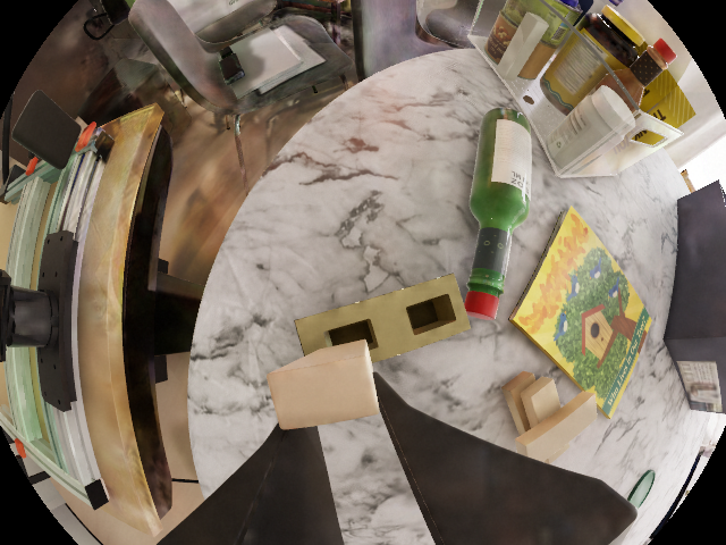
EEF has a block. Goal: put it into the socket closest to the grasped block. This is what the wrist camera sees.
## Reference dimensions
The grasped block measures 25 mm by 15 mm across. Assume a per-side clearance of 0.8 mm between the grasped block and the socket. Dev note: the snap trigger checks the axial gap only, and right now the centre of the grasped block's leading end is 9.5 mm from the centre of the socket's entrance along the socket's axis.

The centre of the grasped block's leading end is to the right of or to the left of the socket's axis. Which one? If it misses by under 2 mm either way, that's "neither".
left
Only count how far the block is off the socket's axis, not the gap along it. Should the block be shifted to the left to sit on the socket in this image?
No
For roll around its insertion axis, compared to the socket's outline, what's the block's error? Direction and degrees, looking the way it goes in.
Clockwise 3.4°
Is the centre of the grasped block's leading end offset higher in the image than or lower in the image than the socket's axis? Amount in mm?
9.0 mm lower
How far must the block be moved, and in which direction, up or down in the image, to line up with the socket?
9.0 mm up
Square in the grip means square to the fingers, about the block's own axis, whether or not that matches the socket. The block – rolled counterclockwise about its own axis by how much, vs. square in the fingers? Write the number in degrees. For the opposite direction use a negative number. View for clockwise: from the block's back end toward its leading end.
-6.2
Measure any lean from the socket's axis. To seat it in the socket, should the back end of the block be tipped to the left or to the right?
right
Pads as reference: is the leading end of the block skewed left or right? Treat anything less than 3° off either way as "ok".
ok
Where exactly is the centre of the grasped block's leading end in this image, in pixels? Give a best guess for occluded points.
x=345, y=358
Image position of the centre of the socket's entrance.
x=350, y=339
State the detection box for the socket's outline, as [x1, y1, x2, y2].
[322, 318, 379, 361]
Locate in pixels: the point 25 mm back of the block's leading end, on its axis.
x=340, y=365
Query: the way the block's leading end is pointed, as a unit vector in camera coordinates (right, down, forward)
[0.01, 0.19, 0.98]
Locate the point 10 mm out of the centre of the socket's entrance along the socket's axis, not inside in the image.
x=351, y=341
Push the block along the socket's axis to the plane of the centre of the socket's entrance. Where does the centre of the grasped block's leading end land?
x=345, y=356
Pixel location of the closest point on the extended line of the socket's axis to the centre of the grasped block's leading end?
x=351, y=341
